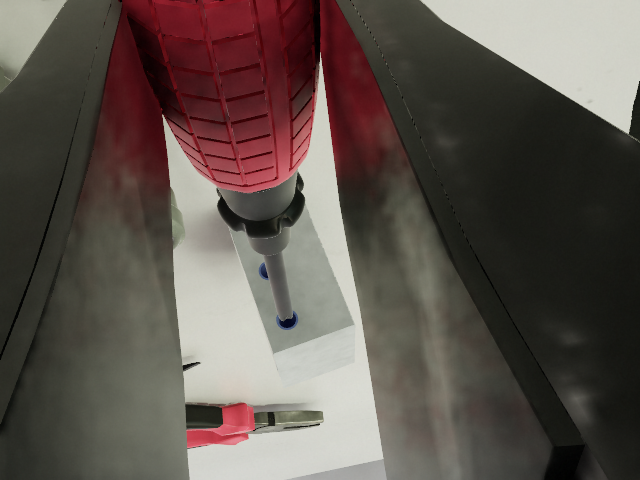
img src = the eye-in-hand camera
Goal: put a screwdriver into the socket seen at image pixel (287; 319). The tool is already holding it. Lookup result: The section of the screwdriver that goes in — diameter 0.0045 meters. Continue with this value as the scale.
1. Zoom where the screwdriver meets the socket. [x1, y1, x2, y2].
[220, 260, 370, 410]
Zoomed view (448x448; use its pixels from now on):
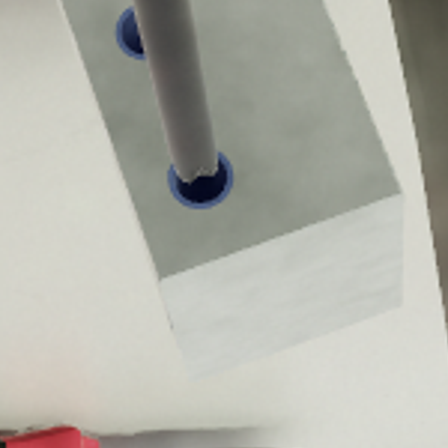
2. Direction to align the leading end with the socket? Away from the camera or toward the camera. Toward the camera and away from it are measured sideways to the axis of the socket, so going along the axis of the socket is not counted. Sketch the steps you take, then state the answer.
Leading end at (197, 170), socket at (200, 177)
Gap along the axis ≈ 27.7 mm
Pushed straight in, it lands at (216, 259)
Its miss has a component of 83.1 px toward the camera
Scale that way ≈ 8.62 px/mm
Offset = 83.1 / 8.62 = 9.6 mm
Final answer: Away
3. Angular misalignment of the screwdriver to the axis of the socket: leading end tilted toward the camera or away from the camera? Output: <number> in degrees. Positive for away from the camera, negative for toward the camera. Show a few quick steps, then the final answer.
If it were straight, the screwdriver would be seen about 21° from end-on
It's seen about 15° from end-on
Its rear end leans 21 - 15 = 6° toward the camera, so its leading end points away from the camera
Final answer: 6
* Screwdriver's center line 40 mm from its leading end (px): (170, 44)
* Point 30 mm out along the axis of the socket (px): (177, 72)
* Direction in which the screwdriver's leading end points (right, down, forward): [0.01, 0.35, 0.94]
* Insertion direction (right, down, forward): [0.04, 0.44, 0.90]
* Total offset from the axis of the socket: 9.6 mm
